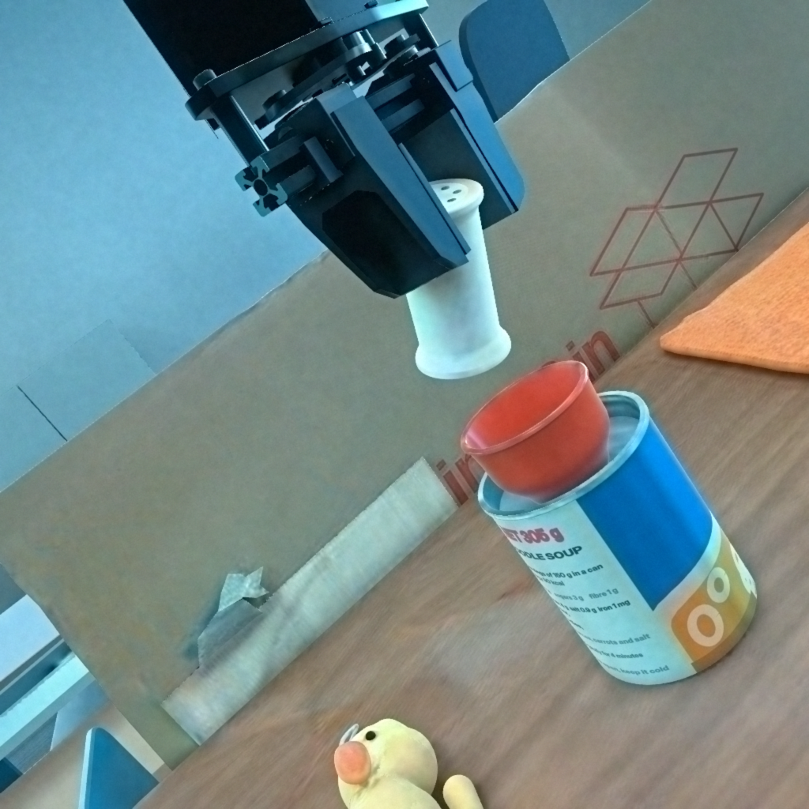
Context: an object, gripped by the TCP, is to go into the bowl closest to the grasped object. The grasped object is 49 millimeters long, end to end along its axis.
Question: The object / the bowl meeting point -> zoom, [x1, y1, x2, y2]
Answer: [330, 210, 620, 500]
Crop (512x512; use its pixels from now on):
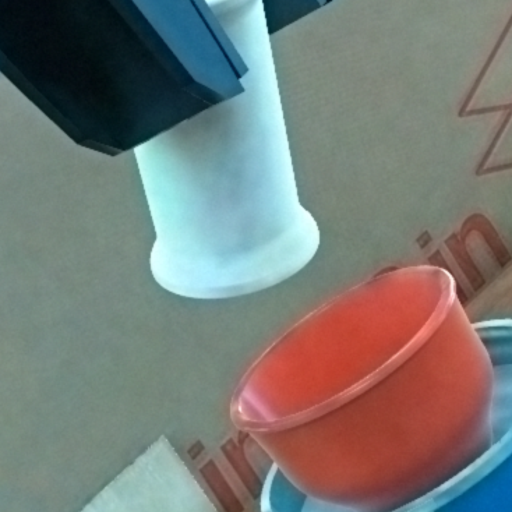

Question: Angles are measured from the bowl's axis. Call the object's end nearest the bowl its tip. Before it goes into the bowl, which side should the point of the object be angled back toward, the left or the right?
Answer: It should be angled back toward the right.

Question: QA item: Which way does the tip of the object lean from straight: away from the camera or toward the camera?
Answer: The tip leans 18° away from the camera.

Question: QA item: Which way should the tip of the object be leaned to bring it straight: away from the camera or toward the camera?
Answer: The tip should be leaned 18° toward the camera.

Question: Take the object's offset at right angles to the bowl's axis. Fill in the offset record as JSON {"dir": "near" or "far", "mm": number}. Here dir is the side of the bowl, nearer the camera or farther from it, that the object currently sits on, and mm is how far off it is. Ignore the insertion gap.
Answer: {"dir": "near", "mm": 5.8}

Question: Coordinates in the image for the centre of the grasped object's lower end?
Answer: (234, 252)

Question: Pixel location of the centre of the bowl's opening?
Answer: (336, 342)

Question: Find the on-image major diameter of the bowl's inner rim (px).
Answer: 237 px

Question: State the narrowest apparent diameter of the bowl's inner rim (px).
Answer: 79 px

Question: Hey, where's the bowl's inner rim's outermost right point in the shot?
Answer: (435, 275)

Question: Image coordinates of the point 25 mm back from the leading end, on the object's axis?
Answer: (205, 121)

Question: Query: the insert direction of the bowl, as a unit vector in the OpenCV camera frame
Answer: [0.58, 0.78, 0.25]

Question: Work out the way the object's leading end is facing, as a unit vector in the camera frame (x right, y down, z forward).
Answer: [0.23, 0.81, 0.54]

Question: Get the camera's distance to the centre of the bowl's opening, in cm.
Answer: 24.0 cm

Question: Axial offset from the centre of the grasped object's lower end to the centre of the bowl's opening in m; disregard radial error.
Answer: 0.0261 m

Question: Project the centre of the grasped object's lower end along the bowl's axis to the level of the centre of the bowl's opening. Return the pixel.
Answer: (316, 369)
